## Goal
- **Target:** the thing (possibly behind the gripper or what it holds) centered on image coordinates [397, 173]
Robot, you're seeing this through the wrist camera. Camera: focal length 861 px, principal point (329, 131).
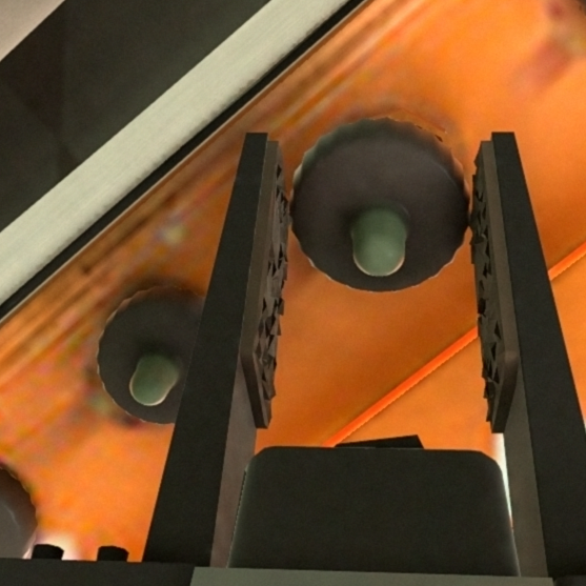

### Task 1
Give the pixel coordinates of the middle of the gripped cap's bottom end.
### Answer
(379, 196)
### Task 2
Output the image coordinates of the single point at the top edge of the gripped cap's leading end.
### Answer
(380, 114)
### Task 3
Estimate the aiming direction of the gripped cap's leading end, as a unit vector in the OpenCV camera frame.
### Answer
[0.06, -0.40, 0.91]
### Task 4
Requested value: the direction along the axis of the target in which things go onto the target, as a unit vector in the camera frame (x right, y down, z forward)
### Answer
[0.06, -0.18, 0.98]
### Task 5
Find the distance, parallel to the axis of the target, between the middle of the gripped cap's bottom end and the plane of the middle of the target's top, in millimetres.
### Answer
Can't tell exactly from nearly end-on: roughly 21 to 43 mm. A side view would help.
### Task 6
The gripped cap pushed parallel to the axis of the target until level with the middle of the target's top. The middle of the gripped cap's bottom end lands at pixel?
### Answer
(380, 159)
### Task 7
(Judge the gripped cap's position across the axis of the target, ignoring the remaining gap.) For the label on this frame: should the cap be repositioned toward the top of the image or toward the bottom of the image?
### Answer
Bottom
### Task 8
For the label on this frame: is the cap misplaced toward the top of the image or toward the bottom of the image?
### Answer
Top
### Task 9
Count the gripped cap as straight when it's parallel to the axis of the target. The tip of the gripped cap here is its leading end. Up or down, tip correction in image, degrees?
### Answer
Down 13°
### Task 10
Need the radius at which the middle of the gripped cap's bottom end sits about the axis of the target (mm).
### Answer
5.4 mm
